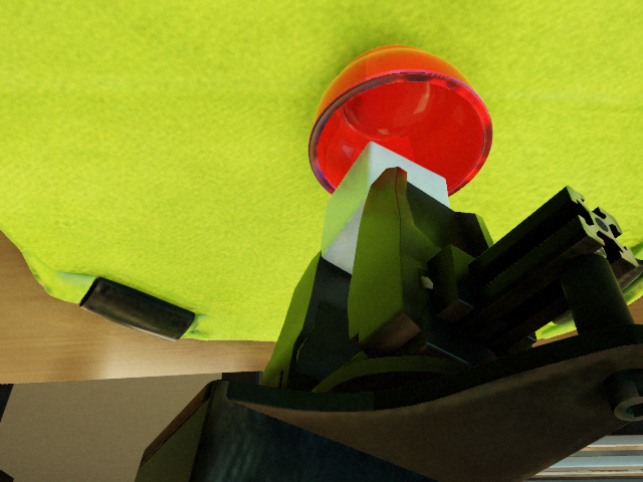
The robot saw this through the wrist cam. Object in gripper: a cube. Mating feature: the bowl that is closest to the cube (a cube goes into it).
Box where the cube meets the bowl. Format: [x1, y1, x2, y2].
[190, 0, 530, 340]
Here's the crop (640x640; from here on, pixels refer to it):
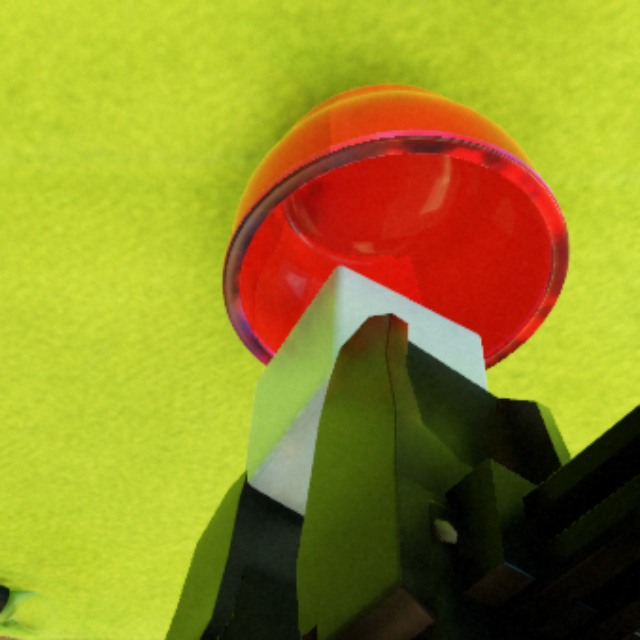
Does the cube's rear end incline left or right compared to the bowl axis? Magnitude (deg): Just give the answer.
4 degrees left
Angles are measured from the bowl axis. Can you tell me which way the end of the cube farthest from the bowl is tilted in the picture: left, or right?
Left
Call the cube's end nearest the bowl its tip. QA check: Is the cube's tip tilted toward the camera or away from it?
The tip is tilted 10° away from the camera.
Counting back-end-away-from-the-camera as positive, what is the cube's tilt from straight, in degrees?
-10 degrees
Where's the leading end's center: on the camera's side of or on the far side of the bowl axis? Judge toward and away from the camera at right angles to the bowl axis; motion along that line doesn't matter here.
Far side
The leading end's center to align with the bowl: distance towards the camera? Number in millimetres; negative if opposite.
9
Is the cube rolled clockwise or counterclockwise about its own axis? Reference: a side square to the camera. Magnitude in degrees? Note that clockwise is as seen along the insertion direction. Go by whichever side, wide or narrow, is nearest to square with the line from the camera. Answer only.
32 degrees clockwise
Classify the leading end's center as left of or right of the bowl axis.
Left
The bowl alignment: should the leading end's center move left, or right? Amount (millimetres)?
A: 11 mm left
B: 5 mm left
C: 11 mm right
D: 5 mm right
D
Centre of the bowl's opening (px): (394, 285)
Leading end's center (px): (364, 358)
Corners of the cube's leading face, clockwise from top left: (338, 259), (482, 332), (387, 444), (253, 382)
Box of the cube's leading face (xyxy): [253, 259, 482, 444]
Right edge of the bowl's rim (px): (552, 260)
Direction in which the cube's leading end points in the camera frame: [0.09, -0.67, 0.74]
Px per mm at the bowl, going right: 7.4
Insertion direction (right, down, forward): [-0.02, -0.78, 0.63]
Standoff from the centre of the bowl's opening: 4 mm
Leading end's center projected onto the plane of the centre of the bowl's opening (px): (362, 340)
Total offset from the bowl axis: 11 mm
